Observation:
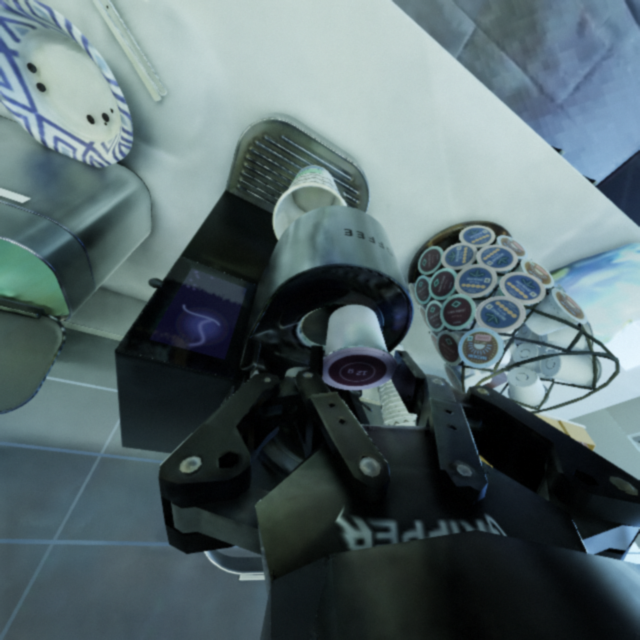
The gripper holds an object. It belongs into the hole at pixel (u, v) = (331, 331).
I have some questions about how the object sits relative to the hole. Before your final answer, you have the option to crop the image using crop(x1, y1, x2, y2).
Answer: crop(260, 260, 440, 440)
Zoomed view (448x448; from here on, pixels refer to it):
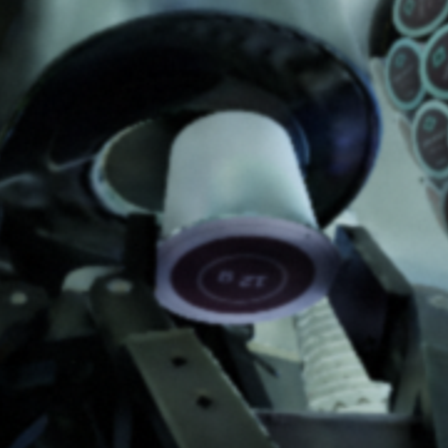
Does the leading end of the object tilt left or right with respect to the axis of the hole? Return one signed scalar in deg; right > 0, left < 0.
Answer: 1
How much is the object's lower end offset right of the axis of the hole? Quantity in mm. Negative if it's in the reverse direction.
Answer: 17
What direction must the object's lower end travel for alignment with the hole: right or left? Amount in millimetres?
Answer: Left, 17 mm
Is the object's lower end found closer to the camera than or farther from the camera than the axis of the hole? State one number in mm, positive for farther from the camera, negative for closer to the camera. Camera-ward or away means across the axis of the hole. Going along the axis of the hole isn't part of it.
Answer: -14
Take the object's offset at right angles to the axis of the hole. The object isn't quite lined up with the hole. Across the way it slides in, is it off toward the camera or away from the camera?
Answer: toward
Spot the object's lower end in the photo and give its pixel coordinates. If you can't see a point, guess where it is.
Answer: (230, 153)
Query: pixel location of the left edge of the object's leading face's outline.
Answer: (170, 157)
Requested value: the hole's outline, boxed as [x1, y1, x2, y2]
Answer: [94, 117, 260, 226]
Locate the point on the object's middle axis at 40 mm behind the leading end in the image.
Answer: (241, 264)
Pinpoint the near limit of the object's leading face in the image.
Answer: (229, 109)
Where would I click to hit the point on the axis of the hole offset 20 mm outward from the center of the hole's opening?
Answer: (179, 226)
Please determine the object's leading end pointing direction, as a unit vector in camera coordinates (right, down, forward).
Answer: [0.02, -0.72, 0.69]
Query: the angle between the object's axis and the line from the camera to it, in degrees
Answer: 47°
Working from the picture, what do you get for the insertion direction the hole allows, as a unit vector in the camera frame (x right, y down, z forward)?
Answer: [0.00, -0.73, 0.69]
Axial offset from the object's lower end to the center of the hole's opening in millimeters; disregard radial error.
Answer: 4 mm
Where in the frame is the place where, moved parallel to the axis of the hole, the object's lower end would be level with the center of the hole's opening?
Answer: (229, 144)
